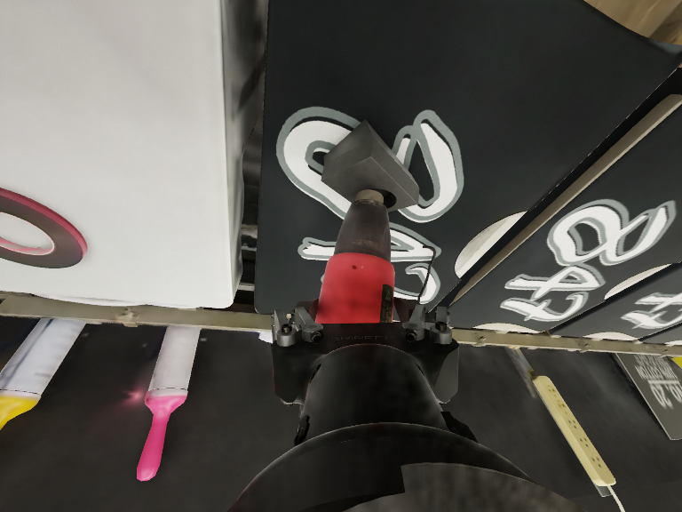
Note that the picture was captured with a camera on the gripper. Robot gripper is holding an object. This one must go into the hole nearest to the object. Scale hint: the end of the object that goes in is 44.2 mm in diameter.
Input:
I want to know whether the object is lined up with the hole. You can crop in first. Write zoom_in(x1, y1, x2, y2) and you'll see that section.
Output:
zoom_in(280, 120, 490, 330)
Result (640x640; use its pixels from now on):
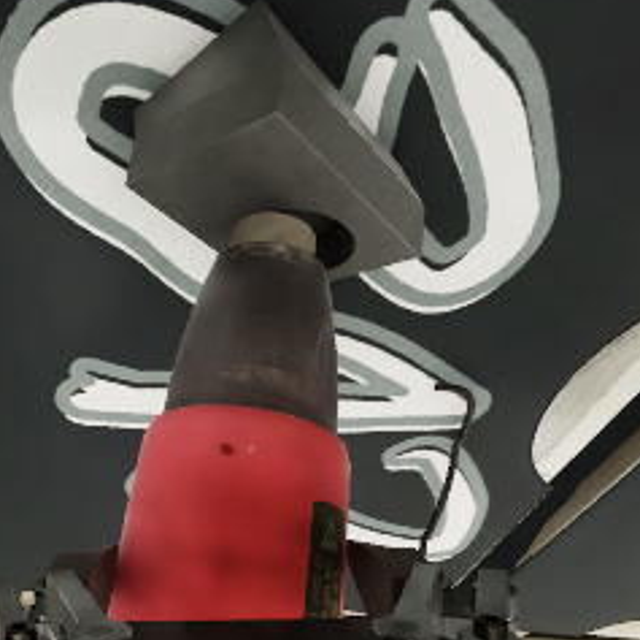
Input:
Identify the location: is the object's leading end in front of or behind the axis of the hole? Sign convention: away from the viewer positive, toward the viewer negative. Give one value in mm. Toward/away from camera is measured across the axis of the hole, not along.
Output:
-10.2
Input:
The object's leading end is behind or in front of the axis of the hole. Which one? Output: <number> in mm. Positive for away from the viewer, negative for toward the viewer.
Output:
-10.2
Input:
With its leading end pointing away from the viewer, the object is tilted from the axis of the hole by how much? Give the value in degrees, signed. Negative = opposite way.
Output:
1
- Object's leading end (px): (273, 236)
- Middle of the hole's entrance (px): (295, 243)
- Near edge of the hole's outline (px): (300, 209)
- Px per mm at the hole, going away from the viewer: 1.4
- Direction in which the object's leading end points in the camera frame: [0.15, -0.94, 0.31]
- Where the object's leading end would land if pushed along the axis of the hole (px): (275, 227)
